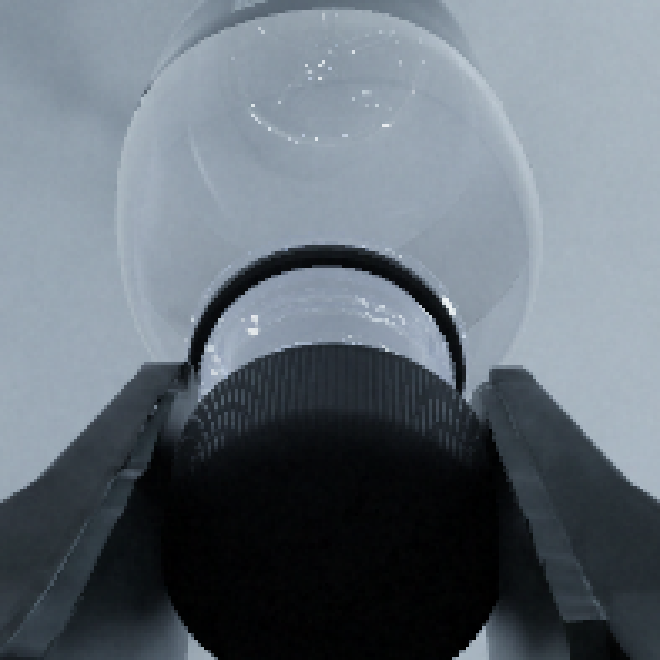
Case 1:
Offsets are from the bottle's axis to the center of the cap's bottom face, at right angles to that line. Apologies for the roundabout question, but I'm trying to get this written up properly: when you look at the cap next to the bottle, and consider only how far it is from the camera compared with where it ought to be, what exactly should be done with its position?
Move it farther from the camera

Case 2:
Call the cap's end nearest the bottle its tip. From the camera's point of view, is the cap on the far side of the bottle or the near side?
The near side

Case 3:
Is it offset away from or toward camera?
Toward
